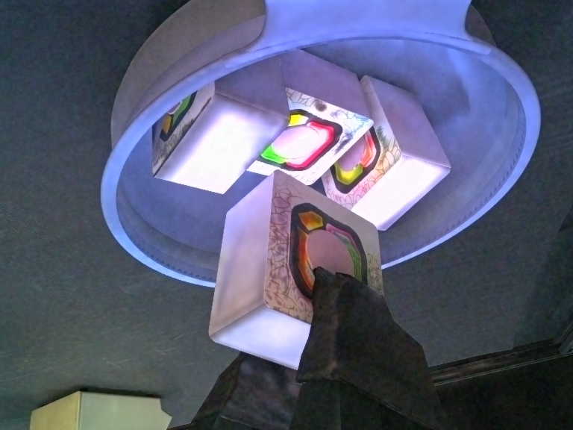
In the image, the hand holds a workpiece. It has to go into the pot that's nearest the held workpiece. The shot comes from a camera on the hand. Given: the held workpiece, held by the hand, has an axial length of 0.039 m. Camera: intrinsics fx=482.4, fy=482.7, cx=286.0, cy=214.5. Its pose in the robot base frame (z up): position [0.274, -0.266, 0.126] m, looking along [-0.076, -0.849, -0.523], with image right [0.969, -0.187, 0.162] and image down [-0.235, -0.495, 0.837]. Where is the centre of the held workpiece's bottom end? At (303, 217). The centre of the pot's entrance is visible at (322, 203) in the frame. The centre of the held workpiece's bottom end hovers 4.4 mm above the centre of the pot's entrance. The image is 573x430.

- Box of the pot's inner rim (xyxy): [117, 38, 523, 286]
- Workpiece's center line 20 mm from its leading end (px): (301, 278)
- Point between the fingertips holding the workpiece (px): (304, 292)
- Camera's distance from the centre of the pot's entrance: 14.0 cm
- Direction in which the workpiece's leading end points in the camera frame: [0.04, -0.78, 0.63]
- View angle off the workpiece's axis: 51 degrees
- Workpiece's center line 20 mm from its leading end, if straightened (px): (317, 281)
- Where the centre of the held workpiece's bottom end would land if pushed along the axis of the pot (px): (300, 204)
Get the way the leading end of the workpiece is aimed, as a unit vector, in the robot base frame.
[0.18, -0.16, -0.97]
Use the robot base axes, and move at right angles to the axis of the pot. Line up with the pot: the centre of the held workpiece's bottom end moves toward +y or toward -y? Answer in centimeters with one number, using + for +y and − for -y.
-0.23
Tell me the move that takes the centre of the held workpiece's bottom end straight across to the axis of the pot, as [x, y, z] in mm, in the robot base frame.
[6.2, -2.3, 0.0]
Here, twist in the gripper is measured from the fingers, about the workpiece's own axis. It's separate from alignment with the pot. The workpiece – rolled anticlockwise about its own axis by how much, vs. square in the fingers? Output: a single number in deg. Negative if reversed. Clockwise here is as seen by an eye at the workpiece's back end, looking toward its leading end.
-1
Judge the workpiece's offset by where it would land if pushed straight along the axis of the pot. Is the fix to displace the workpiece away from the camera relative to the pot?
Yes
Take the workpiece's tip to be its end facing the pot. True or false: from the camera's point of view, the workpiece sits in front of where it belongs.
True
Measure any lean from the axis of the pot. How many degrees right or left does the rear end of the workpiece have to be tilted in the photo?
10° right.
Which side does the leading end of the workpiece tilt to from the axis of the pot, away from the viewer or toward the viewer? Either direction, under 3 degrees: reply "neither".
Away
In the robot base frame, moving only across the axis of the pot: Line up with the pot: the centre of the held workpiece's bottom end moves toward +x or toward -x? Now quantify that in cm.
0.62 cm +x
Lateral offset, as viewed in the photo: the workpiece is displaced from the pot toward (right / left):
Left
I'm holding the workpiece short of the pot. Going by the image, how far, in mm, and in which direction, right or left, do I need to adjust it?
6.3 mm, right
